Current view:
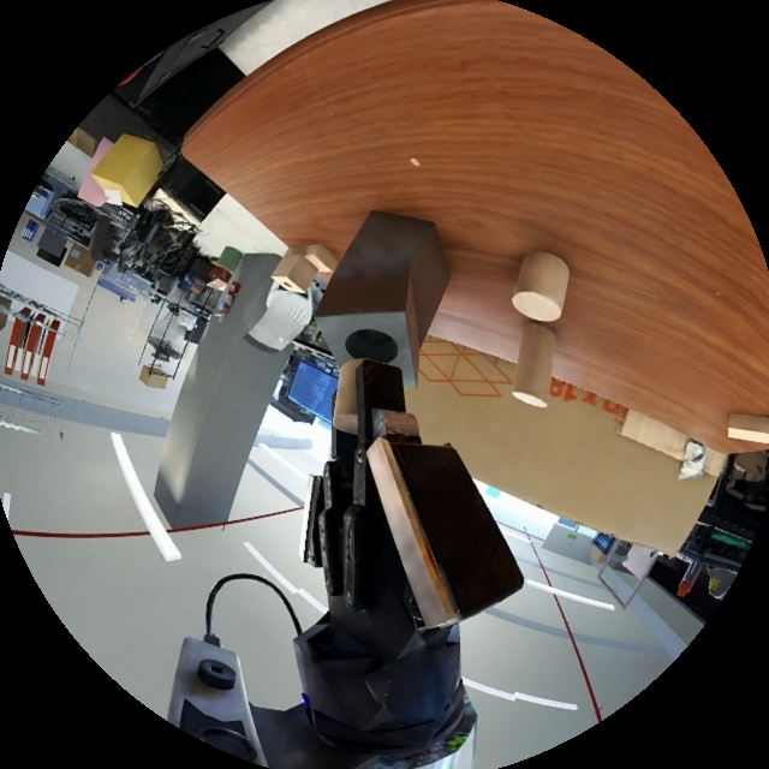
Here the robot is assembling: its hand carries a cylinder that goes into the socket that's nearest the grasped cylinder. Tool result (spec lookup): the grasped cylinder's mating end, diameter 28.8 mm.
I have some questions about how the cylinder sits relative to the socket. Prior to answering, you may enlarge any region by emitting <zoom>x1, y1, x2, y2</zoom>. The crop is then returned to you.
<zoom>300, 280, 430, 410</zoom>
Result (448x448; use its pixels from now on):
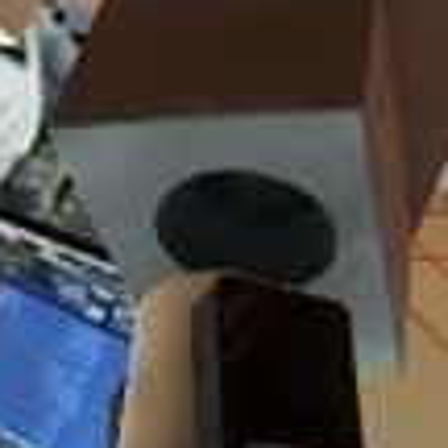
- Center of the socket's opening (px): (245, 235)
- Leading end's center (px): (229, 323)
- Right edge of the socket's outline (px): (337, 254)
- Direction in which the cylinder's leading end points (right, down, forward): [0.05, -0.86, 0.50]
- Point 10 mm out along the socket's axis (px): (235, 285)
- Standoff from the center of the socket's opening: 13.5 mm
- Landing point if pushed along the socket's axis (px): (243, 255)
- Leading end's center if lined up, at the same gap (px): (231, 304)
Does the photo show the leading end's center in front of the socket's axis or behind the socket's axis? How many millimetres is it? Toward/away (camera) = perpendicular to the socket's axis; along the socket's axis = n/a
Behind, 5.1 mm
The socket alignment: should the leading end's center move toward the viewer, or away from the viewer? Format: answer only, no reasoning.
Toward
